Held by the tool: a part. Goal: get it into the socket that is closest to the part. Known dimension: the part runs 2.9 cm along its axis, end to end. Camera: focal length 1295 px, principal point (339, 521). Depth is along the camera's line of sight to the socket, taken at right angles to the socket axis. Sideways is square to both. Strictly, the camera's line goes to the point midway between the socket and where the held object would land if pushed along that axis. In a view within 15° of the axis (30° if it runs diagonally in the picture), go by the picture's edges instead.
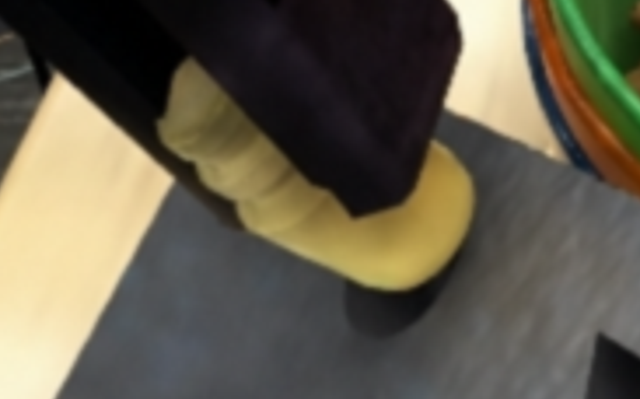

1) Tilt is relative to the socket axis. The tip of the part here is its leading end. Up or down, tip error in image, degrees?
Up 2°
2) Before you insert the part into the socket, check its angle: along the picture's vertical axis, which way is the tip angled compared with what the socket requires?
Up
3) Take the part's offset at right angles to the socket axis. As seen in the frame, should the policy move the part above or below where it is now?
Below
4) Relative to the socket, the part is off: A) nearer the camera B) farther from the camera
A
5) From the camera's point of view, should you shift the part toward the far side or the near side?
The far side
